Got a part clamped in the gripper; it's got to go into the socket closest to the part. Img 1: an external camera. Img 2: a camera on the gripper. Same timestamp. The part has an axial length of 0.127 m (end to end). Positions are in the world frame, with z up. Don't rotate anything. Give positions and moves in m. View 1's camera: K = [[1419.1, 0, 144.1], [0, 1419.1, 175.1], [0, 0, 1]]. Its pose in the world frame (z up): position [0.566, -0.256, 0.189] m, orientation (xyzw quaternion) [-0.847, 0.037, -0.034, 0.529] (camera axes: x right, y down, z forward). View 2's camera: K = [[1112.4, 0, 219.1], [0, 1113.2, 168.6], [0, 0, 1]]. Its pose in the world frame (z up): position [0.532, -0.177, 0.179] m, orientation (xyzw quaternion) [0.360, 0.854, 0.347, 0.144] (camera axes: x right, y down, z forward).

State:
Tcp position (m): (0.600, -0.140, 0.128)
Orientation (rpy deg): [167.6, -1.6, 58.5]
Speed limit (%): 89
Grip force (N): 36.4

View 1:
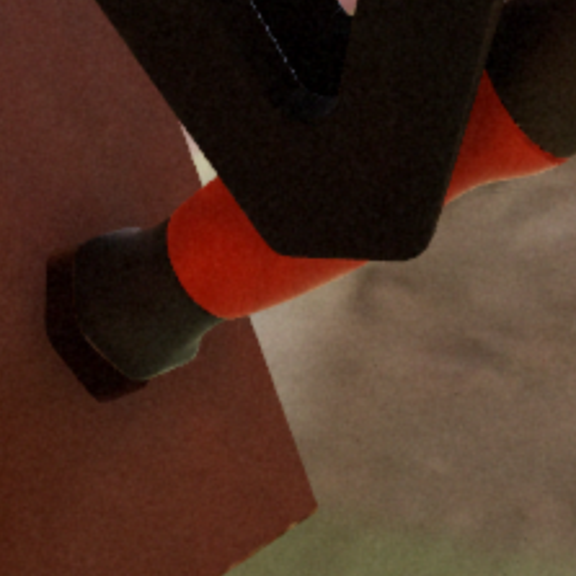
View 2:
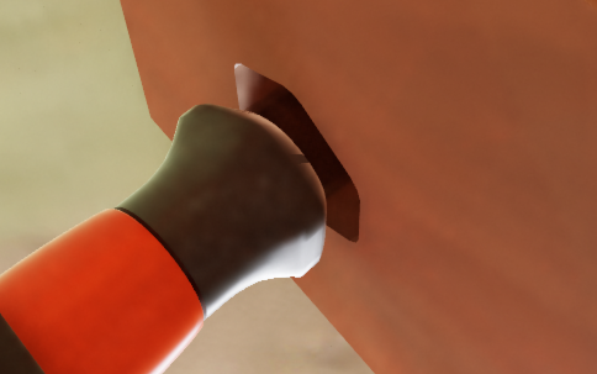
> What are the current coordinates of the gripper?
(0.600, -0.140, 0.128)
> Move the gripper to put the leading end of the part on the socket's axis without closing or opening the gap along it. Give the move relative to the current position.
(0.000, 0.000, 0.000)
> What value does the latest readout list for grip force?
36.4 N
